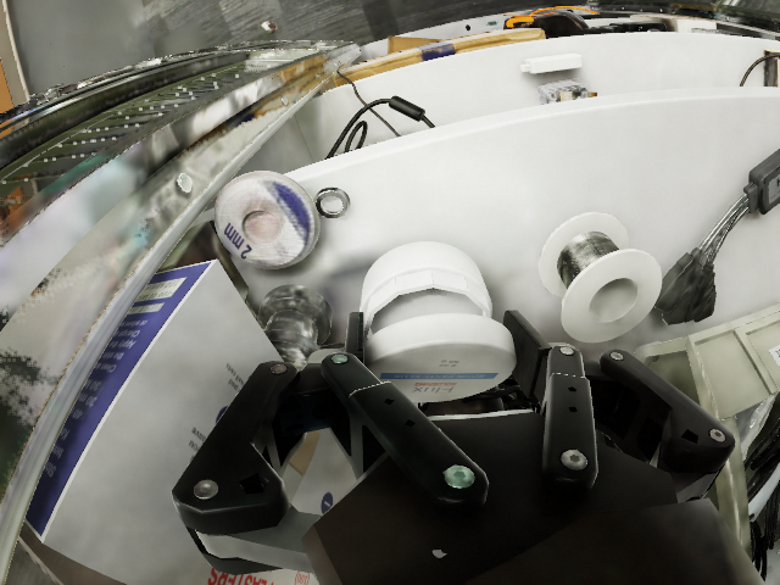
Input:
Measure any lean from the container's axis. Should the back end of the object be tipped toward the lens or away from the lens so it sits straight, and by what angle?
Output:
Toward the lens, 16°
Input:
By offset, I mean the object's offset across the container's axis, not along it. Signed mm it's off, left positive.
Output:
-2.7 mm
